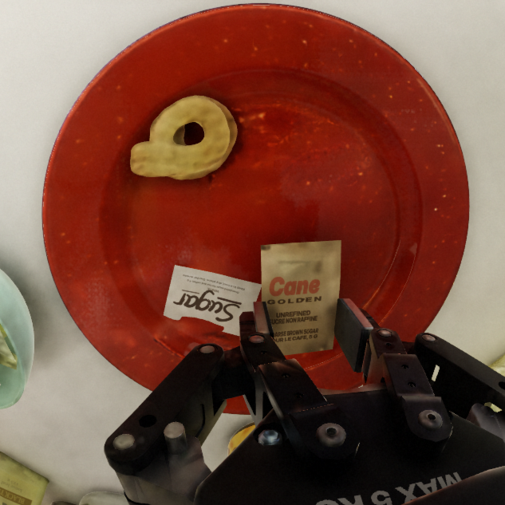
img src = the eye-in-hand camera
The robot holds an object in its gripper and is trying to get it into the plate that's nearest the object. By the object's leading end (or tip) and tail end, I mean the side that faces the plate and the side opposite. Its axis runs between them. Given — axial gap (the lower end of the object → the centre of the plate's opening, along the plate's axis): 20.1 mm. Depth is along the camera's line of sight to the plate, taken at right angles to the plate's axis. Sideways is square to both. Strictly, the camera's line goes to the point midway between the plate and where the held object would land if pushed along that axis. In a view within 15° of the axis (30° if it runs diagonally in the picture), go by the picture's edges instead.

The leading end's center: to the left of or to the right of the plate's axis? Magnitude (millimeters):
right, 0.7 mm

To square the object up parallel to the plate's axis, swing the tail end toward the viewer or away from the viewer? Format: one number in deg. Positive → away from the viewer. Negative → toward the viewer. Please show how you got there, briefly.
Leading end at [300, 301]
10 mm back along its center line: [303, 309]
If it were straight, that would be at [304, 311]
The difference has a component of 2.4 px toward the viewer
At about 1.72 px/mm, that's 2.4 / 1.72 = 1.4 mm
Its tail end leans asin(1.4 / 10) = 8° that way, so its leading end points away from the viewer
=> 8

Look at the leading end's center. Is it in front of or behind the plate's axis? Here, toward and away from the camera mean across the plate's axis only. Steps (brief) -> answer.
Leading end at [300, 301], plate at [274, 250]
Gap along the axis ≈ 20.1 mm
Pushed straight in, it lands at [292, 283]
Its miss has a component of 36.9 px away from the viewer
Scale that way ≈ 1.65 px/mm
Offset = 36.9 / 1.65 = 22.4 mm
=> behind

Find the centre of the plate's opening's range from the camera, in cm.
16.7 cm

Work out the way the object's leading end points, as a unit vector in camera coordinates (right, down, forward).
[0.03, -0.39, 0.92]

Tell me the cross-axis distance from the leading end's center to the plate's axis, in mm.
22.4 mm
